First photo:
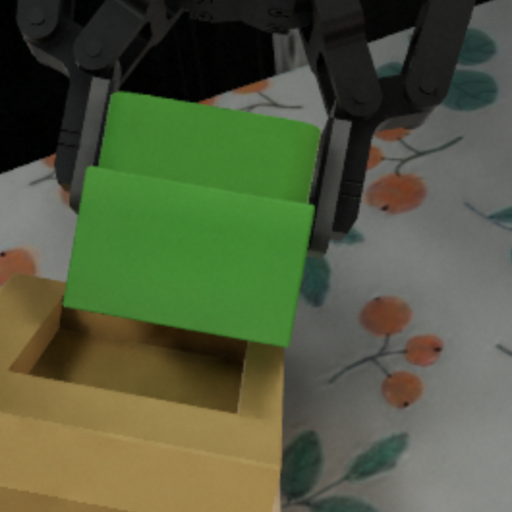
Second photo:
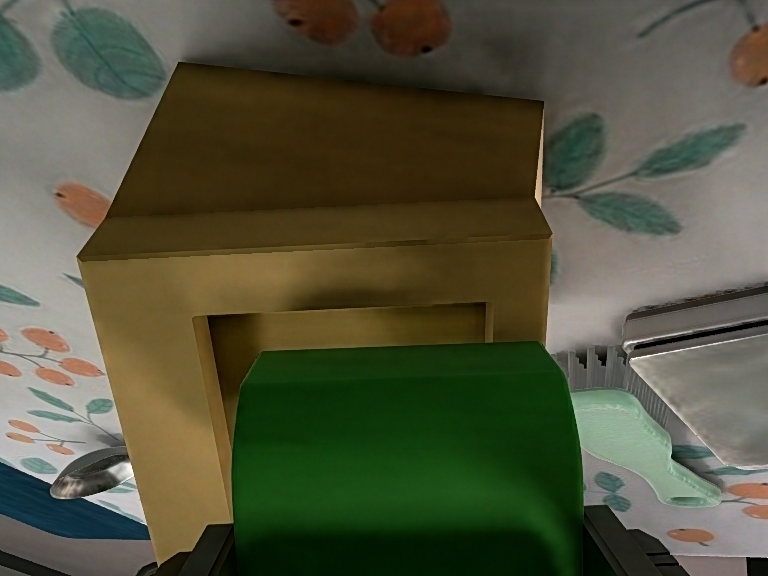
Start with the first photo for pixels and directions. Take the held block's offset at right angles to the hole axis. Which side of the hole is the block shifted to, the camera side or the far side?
The camera side, 6 mm.

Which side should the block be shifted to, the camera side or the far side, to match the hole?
The far side, 6 mm.

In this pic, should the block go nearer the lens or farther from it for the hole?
Farther

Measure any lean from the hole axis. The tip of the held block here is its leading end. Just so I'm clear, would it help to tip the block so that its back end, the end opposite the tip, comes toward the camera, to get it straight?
Yes

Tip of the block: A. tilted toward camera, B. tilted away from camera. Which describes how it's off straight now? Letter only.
A

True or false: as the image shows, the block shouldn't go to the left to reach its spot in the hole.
False

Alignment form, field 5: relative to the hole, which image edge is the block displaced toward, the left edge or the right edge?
Right edge

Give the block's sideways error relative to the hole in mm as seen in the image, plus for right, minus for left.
+11 mm
